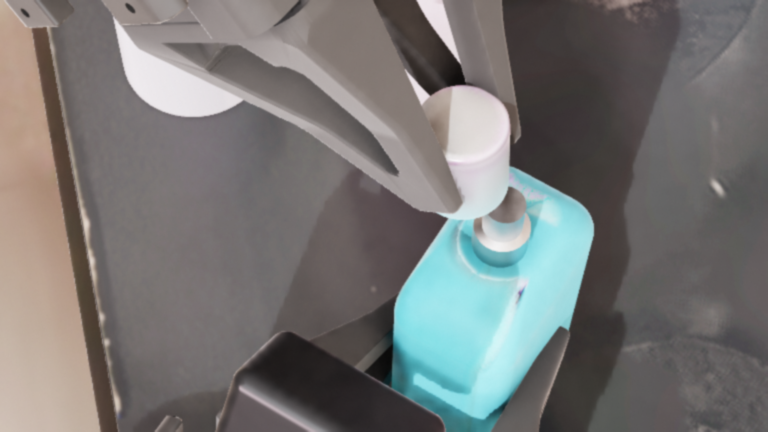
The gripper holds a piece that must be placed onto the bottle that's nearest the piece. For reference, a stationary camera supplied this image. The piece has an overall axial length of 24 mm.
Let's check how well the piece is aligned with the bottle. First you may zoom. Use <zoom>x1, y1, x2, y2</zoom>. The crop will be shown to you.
<zoom>370, 120, 590, 340</zoom>
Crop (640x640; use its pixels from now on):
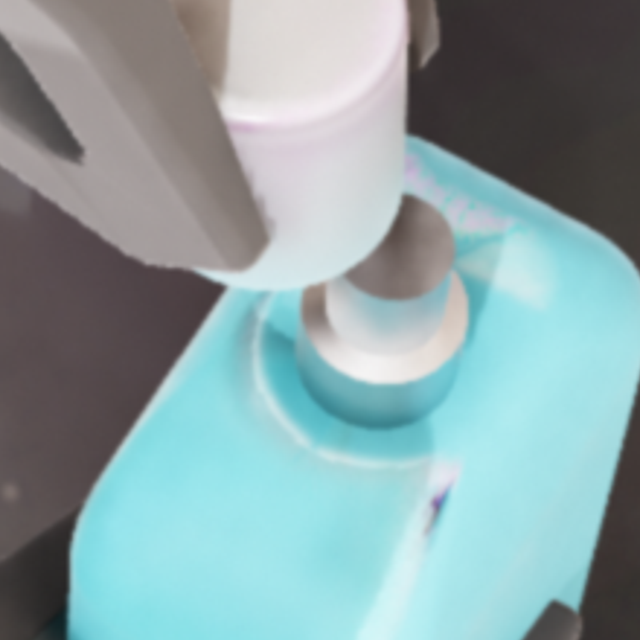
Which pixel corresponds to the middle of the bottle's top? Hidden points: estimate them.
[394, 246]
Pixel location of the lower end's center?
[270, 176]
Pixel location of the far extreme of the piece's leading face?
[285, 66]
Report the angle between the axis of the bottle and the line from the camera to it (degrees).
27
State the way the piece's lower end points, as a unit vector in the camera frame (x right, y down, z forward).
[0.04, 0.52, 0.86]
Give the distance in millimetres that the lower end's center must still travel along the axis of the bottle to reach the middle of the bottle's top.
9 mm
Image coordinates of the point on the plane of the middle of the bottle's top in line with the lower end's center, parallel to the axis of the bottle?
[265, 228]
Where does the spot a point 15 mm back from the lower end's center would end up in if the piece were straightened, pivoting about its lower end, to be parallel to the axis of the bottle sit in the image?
[279, 86]
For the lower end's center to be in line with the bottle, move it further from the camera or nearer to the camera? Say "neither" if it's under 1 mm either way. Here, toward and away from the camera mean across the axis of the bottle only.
neither
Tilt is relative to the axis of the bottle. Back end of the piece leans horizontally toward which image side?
Left
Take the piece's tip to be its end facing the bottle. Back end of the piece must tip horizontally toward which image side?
Right
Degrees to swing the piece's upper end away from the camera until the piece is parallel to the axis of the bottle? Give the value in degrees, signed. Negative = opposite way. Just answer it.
-4
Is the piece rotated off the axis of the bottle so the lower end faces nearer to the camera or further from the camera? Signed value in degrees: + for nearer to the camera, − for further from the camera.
4
